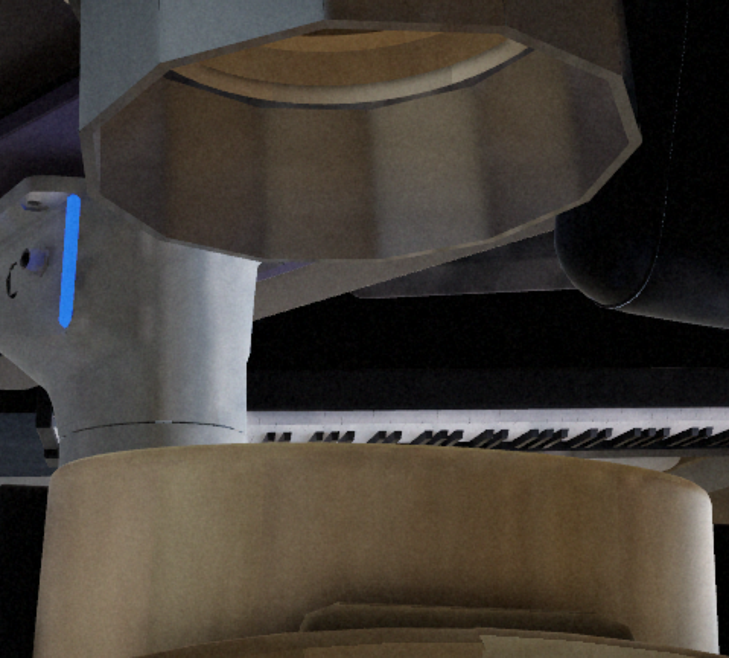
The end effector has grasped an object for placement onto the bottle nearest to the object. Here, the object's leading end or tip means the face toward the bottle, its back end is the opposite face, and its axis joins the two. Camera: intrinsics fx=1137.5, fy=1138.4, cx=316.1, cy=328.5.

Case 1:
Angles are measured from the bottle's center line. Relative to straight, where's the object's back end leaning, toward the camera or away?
It's leaning away from the camera.
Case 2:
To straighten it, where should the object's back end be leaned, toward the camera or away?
It should be leaned toward the camera.
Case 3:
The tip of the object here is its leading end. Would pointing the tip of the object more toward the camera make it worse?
Yes
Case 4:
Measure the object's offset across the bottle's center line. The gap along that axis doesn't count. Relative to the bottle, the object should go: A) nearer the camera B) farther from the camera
A
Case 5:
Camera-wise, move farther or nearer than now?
Nearer
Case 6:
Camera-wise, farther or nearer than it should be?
Farther
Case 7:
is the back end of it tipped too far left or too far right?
left
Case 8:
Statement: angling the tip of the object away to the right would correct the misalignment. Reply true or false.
false
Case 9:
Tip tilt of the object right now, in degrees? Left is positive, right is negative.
-5°
